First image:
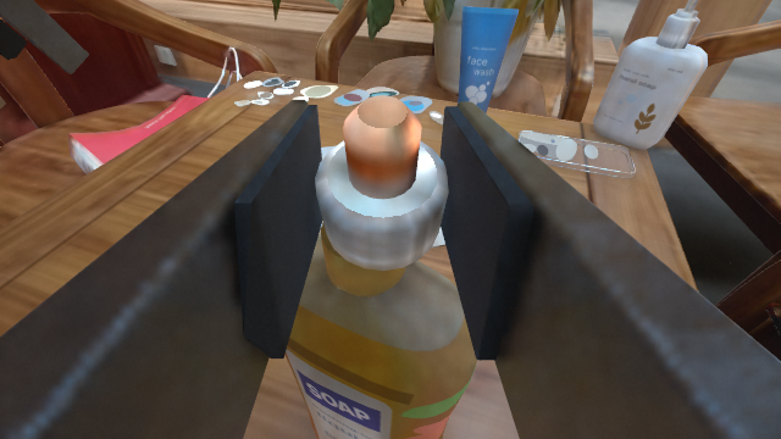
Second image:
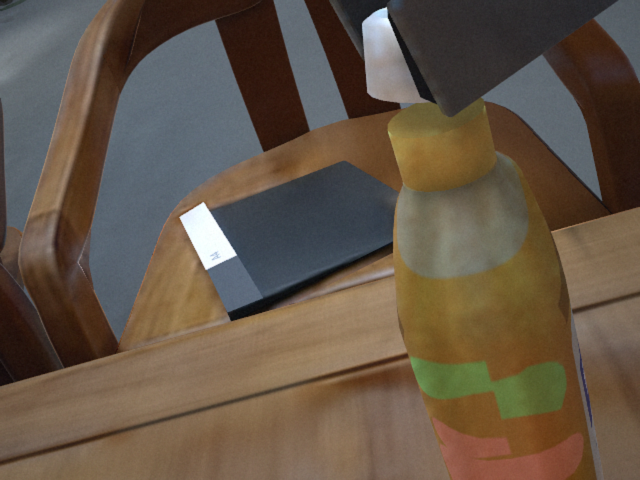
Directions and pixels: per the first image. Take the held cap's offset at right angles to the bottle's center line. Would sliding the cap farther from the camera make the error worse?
No
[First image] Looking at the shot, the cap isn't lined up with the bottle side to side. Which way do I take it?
Left
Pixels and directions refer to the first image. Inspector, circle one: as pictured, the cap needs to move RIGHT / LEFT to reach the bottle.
Left
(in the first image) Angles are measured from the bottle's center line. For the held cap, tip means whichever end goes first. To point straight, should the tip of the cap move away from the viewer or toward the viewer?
toward
